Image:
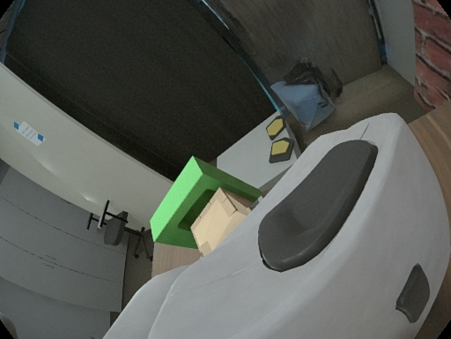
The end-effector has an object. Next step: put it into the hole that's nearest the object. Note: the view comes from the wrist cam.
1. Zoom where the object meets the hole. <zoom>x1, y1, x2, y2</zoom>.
<zoom>140, 110, 310, 280</zoom>
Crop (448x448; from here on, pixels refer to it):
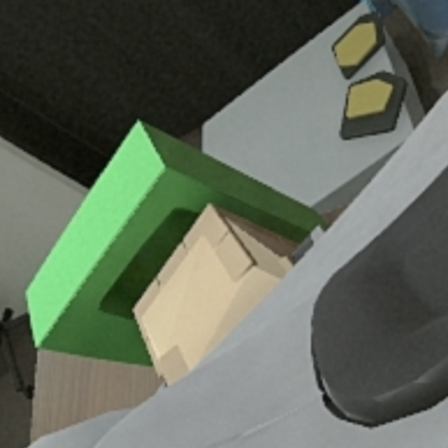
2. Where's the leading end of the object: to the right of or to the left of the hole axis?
right
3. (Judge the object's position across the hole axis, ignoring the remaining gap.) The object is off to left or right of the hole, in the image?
Right
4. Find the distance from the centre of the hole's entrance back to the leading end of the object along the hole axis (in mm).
8 mm
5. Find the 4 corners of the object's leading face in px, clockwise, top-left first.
[209, 201], [303, 245], [231, 335], [131, 309]
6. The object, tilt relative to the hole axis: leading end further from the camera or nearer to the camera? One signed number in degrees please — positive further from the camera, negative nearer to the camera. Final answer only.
6
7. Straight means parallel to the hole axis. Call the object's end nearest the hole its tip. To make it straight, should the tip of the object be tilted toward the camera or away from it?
The tip should be tilted 6° toward the camera.
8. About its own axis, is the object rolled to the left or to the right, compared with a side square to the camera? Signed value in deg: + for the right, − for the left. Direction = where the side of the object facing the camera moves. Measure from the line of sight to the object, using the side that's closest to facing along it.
-29
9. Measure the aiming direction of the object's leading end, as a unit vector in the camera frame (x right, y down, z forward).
[-0.38, -0.44, 0.81]
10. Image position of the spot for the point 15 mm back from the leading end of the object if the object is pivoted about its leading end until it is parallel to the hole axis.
[236, 303]
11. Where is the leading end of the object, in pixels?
[221, 277]
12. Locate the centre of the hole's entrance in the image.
[188, 278]
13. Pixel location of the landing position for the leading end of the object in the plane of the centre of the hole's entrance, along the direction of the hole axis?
[214, 265]
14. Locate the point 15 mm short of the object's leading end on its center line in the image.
[236, 301]
